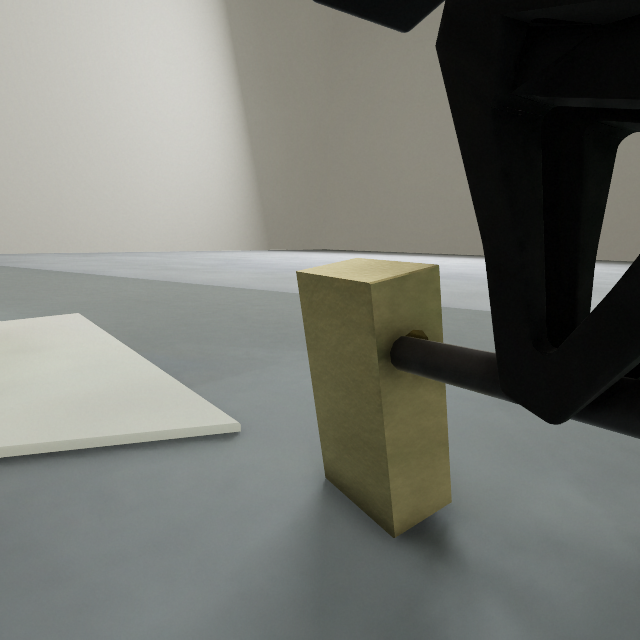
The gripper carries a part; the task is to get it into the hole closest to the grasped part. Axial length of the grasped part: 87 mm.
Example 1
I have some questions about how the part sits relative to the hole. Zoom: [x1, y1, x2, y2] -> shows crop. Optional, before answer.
[330, 270, 520, 460]
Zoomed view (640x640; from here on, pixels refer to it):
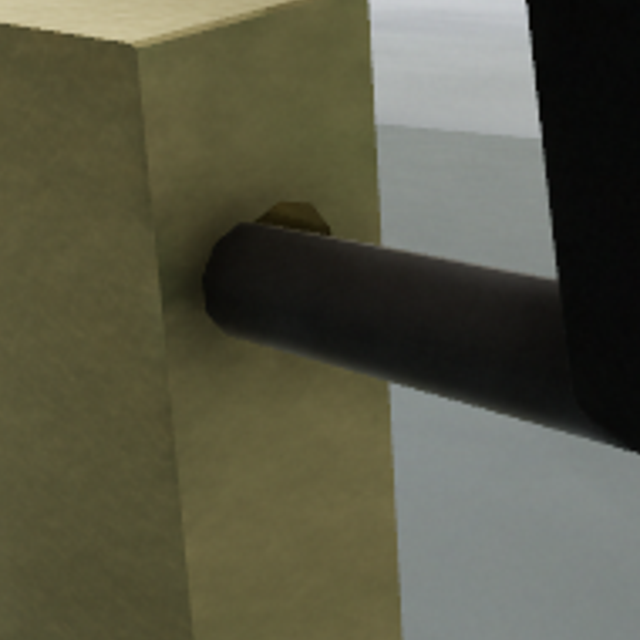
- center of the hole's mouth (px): (284, 265)
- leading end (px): (246, 279)
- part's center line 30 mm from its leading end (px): (516, 343)
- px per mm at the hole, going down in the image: 10.3
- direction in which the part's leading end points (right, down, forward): [-0.53, -0.10, 0.84]
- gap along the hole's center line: 1 mm
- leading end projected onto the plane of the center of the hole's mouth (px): (236, 276)
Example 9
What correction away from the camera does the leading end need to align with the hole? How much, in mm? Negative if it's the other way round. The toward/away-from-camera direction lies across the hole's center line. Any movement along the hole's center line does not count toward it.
+6
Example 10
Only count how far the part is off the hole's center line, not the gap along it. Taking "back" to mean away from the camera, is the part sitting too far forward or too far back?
too far forward
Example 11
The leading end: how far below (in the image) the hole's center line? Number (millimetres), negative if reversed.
+2
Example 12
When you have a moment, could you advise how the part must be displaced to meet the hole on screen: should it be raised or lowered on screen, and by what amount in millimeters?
Raised, 2 mm
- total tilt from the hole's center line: 4°
